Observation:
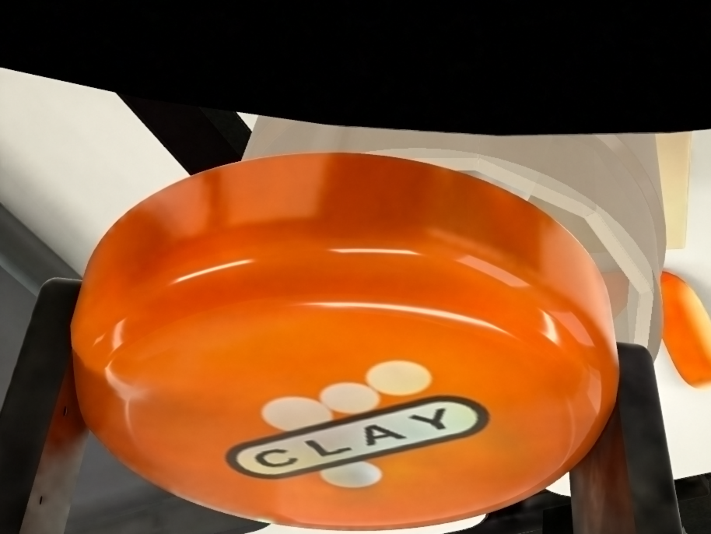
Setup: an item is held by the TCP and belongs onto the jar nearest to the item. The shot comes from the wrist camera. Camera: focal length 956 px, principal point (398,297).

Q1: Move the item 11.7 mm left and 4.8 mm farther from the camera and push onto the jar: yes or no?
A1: No. That move goes the wrong way. Swing the item's back end 7 degrees left and 6 degrees closer to the camera, pivoting on its leading end. Move the item 11.7 mm right and 4.8 mm farther from the camera. Then slide it straight on.
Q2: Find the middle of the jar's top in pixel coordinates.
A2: (431,328)
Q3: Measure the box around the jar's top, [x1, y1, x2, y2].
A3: [221, 157, 654, 454]
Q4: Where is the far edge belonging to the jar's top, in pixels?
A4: (405,451)
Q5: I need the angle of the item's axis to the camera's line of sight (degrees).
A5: 55 degrees
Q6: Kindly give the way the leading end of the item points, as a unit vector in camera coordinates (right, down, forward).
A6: [0.01, -0.80, 0.60]
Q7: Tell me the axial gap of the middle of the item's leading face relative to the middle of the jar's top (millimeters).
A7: 8.0 mm
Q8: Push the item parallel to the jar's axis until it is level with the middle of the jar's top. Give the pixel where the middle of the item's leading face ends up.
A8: (356,294)
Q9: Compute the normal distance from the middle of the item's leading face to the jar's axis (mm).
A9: 12.6 mm
